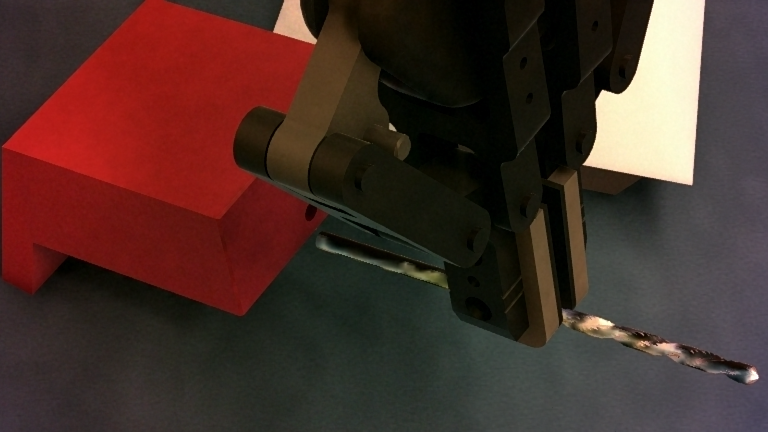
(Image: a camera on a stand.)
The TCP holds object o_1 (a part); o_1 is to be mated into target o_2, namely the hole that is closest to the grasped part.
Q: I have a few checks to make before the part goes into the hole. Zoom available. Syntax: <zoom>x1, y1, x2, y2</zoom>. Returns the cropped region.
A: <zoom>270, 150, 450, 330</zoom>
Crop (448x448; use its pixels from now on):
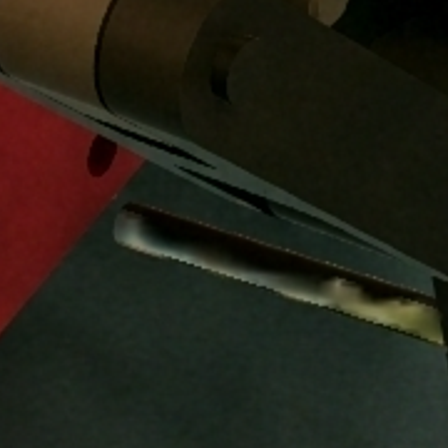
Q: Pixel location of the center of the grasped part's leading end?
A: (127,223)
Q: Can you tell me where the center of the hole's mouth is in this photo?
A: (102,152)
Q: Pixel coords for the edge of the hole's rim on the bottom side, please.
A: (94,177)
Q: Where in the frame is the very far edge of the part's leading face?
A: (139,227)
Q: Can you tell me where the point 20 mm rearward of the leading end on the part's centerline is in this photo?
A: (305,280)
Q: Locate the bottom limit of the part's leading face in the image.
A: (120,244)
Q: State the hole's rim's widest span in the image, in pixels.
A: 53
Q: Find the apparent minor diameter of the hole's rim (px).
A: 26
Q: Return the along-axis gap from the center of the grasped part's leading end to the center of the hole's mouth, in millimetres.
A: 3.8
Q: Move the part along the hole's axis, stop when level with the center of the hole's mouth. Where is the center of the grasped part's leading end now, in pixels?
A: (92,211)
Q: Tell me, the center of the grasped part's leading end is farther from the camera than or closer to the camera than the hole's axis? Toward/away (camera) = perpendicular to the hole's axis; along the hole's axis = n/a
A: Farther
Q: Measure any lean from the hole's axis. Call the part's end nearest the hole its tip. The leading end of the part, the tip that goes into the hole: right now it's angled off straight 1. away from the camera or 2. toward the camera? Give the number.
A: 1
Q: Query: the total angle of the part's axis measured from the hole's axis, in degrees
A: 5
